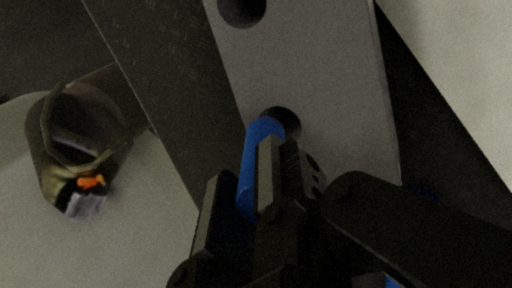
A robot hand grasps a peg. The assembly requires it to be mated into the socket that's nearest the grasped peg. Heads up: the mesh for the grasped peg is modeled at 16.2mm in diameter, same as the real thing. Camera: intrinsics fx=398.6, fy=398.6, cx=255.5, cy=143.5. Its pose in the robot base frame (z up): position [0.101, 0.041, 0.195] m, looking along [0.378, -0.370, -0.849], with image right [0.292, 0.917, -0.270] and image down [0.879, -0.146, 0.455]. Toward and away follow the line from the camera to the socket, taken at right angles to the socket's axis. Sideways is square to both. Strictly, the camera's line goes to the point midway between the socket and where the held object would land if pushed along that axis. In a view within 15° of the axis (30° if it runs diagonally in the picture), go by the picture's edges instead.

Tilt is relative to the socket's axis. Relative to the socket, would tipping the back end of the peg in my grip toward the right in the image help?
No

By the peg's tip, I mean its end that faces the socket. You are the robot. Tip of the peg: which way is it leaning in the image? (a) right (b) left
b

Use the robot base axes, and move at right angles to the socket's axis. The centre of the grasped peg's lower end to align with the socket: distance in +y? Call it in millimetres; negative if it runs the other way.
+2.8

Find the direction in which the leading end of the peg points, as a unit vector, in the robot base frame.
[-0.08, -0.21, -0.97]

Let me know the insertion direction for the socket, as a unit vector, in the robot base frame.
[0.00, 0.00, -1.00]

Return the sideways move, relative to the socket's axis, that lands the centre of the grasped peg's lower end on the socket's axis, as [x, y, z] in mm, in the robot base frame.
[2.8, 2.8, 0.0]

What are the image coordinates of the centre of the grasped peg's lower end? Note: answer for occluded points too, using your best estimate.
[265, 133]

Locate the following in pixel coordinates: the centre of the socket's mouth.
[278, 127]

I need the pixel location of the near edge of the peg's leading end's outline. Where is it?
[273, 117]

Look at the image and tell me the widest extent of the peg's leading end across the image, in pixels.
38 px

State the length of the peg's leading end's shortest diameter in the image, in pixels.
34 px

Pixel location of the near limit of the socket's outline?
[289, 109]

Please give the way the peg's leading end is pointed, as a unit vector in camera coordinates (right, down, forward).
[0.05, -0.48, 0.87]

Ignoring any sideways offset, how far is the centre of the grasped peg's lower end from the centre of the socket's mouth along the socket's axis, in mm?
10.3 mm

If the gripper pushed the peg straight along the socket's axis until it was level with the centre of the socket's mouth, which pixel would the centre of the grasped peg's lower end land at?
[271, 123]

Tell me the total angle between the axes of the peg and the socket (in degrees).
13°
